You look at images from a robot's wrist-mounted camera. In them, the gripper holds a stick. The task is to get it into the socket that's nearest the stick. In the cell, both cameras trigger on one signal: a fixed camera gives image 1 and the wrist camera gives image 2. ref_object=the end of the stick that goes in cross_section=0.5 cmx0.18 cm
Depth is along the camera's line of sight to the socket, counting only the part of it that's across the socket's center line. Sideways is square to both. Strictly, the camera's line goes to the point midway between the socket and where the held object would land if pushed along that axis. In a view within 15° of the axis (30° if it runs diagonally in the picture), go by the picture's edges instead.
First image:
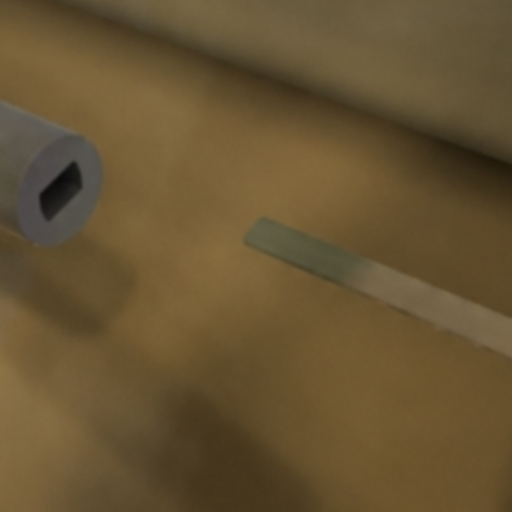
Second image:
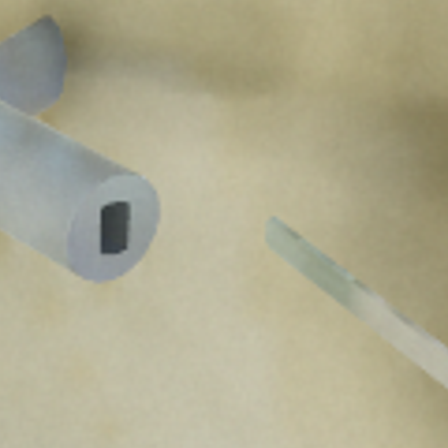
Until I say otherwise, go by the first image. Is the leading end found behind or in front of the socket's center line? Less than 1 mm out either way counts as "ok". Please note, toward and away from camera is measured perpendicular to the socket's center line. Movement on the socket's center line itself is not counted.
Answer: behind

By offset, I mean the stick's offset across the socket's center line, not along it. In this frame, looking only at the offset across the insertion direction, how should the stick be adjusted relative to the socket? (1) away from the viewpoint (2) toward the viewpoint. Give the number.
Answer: 2

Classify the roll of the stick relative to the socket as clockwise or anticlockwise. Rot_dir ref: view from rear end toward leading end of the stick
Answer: anticlockwise

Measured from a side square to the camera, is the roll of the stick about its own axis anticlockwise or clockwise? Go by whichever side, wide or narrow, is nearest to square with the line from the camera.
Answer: clockwise

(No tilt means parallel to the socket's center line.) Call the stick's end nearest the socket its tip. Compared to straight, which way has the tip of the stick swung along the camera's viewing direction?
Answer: Away from the camera

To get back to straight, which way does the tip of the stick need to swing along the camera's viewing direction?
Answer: Toward the camera
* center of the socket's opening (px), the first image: [61, 191]
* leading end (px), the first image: [252, 230]
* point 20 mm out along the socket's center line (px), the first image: [166, 240]
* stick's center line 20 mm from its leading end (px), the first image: [362, 280]
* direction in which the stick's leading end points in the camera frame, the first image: [-0.66, -0.35, 0.67]
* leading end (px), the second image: [269, 230]
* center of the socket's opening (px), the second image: [114, 228]
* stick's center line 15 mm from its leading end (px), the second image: [341, 284]
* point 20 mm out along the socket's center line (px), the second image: [210, 282]
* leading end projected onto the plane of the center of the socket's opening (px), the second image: [139, 161]
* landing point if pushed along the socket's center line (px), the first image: [112, 168]
